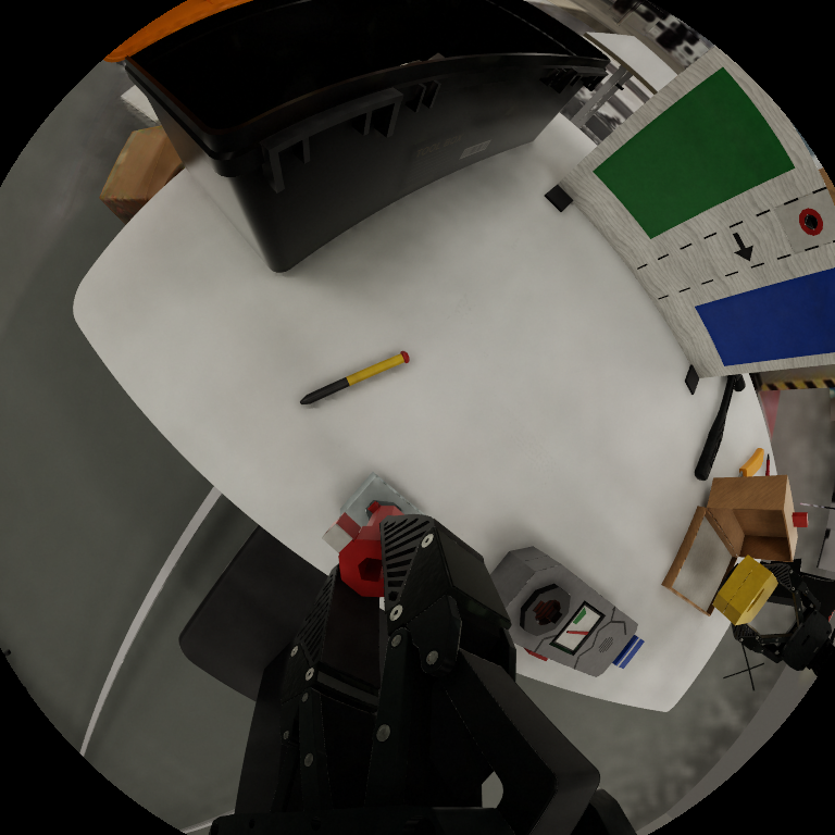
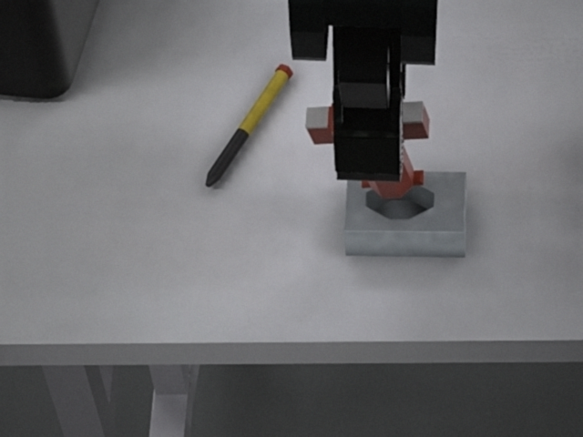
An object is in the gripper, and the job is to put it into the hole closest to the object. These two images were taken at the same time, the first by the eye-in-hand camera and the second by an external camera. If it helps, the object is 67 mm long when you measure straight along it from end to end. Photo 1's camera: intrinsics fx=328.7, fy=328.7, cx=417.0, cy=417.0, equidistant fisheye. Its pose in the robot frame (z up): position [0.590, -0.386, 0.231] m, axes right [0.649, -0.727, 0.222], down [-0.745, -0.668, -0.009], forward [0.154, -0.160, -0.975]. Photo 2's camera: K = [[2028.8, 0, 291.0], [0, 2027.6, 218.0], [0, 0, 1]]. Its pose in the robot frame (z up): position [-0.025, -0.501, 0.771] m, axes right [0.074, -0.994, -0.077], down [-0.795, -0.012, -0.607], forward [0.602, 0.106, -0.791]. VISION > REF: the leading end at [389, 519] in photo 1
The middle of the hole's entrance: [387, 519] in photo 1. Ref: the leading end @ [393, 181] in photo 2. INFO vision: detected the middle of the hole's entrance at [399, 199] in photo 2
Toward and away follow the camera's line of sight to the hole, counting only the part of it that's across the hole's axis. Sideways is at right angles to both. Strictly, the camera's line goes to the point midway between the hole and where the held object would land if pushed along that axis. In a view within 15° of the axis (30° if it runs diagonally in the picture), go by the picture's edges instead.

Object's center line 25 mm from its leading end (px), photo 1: [384, 534]
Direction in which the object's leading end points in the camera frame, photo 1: [0.03, -0.05, 1.00]
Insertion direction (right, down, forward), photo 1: [-0.22, 0.01, 0.98]
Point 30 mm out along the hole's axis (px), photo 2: [397, 159]
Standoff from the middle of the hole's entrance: 10.9 mm
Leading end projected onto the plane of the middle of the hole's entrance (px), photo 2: [394, 195]
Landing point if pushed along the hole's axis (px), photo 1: [386, 514]
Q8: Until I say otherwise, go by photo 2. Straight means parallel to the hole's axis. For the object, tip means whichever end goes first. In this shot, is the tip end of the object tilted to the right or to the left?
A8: It's tilted to the right.
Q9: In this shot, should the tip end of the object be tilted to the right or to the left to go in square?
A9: It should be tilted to the left.
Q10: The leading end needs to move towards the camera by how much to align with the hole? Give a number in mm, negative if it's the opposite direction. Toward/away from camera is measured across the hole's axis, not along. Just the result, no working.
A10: 2.6
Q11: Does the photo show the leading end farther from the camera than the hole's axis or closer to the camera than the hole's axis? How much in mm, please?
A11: 2.6 mm farther
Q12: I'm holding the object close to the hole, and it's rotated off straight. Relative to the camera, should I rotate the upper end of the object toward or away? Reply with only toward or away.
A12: away
